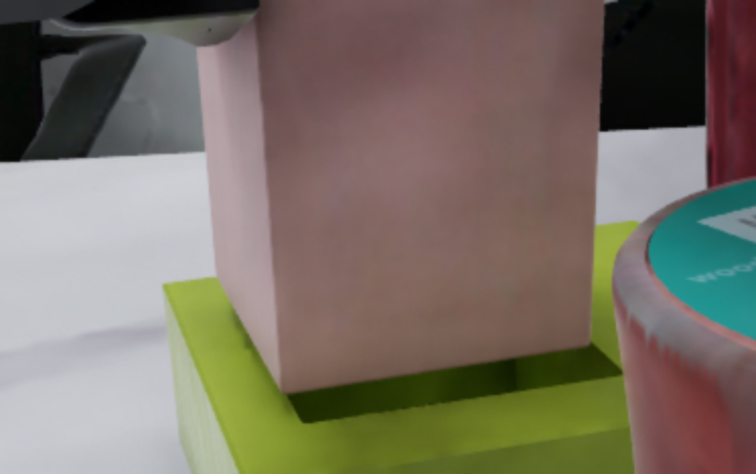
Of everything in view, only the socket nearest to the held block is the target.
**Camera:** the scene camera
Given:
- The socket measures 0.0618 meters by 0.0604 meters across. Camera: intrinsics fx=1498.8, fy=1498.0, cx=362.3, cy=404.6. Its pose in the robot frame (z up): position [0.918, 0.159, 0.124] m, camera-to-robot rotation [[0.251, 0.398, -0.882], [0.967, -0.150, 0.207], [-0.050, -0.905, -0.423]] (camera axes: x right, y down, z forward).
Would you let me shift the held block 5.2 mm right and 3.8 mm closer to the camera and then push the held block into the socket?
No. Tilt the held block's rear end 3° farther from the camera, pivoting on its bottom. Then make that move, and push it straight in.
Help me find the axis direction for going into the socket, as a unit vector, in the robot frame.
[0.00, 0.00, -1.00]
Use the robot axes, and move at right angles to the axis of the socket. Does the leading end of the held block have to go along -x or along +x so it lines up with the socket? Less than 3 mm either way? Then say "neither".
+x
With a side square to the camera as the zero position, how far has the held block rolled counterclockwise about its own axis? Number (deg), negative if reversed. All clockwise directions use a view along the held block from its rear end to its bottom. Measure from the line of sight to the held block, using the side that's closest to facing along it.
17
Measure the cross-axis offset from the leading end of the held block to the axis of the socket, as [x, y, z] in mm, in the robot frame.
[5.1, 4.1, 0.0]
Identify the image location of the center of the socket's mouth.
[420, 339]
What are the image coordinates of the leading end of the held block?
[392, 310]
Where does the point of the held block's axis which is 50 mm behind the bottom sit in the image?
[386, 62]
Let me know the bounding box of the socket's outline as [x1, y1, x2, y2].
[239, 270, 626, 425]
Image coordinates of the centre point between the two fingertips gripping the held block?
[361, 10]
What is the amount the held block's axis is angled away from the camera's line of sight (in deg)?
66°
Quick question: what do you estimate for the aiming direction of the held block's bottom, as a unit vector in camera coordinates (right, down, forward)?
[0.03, 0.88, 0.47]
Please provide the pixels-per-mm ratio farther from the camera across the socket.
1.9
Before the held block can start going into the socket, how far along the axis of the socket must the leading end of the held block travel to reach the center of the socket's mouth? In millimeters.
4.9 mm
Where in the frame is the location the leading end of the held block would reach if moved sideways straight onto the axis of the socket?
[419, 316]
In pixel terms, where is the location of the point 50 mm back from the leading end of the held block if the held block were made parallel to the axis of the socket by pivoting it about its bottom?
[381, 59]
